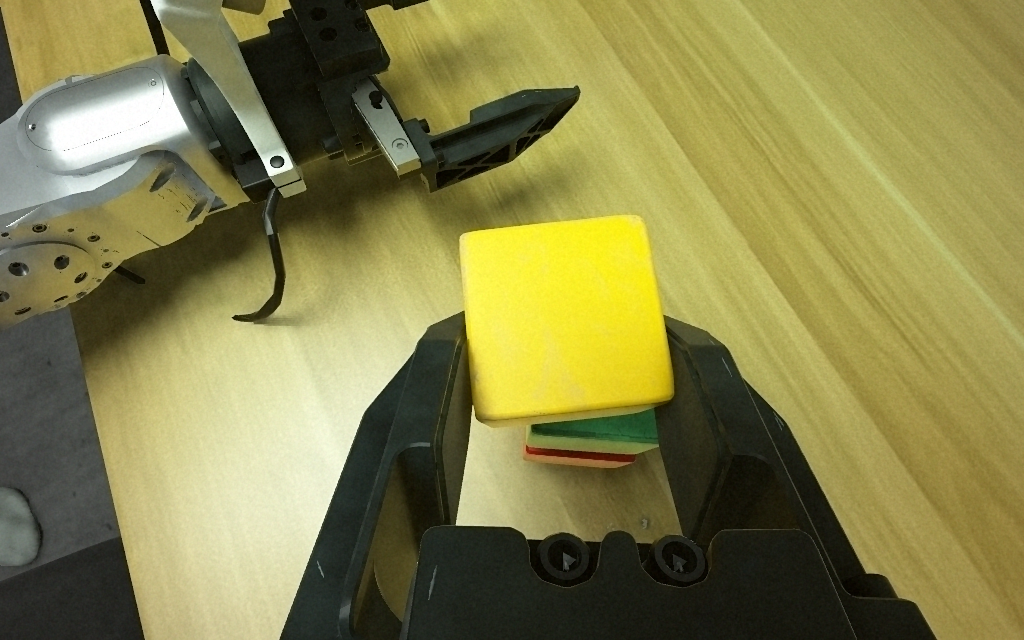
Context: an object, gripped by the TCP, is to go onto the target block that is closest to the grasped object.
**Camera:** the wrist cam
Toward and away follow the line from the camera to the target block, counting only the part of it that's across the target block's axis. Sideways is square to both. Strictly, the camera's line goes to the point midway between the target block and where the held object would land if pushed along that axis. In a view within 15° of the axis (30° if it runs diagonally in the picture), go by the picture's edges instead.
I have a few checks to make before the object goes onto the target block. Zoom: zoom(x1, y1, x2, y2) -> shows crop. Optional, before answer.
zoom(390, 180, 800, 590)
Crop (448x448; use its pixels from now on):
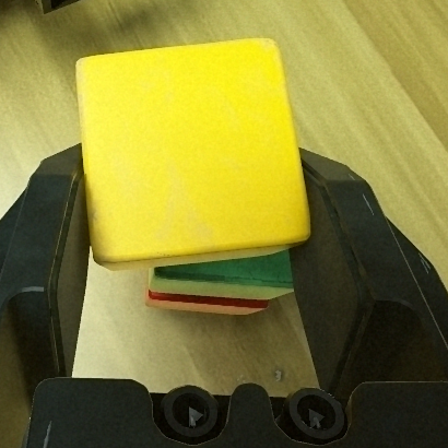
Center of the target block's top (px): (230, 208)
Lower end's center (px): (179, 183)
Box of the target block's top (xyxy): [152, 134, 307, 289]
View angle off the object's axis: 10.9°
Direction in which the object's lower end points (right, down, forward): [0.04, 0.24, 0.97]
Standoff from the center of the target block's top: 11.9 mm
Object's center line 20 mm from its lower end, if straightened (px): (187, 158)
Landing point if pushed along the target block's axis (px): (176, 195)
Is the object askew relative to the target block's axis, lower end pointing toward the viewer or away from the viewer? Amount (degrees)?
Away, 5.9°
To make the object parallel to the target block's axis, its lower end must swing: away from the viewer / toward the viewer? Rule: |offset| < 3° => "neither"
Toward
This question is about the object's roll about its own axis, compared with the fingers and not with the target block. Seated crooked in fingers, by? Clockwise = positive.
-7.5°
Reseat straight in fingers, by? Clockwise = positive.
+7.5°
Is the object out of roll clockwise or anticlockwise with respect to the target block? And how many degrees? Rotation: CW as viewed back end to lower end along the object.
Anticlockwise, 9.8°
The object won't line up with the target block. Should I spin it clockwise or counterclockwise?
Spin it 9.8° clockwise.
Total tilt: 5.9°
